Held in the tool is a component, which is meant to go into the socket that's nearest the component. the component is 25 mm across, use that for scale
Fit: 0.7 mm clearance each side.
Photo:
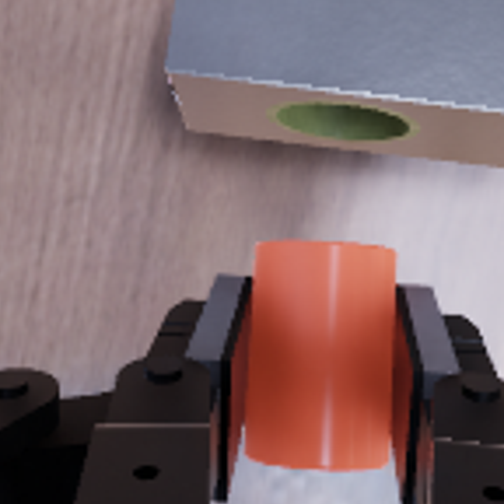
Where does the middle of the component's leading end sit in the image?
(325, 247)
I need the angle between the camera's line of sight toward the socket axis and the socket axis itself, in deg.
75
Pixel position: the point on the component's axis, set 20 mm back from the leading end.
(320, 364)
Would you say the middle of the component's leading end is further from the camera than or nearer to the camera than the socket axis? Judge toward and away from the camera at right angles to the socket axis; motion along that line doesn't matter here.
Nearer
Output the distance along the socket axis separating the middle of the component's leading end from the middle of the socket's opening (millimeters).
26
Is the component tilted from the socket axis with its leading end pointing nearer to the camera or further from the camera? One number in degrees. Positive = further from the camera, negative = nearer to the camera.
-1
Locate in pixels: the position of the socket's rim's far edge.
(340, 138)
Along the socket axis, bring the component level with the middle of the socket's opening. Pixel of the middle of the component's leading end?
(341, 103)
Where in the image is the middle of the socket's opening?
(342, 123)
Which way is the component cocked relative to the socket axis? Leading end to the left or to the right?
Left
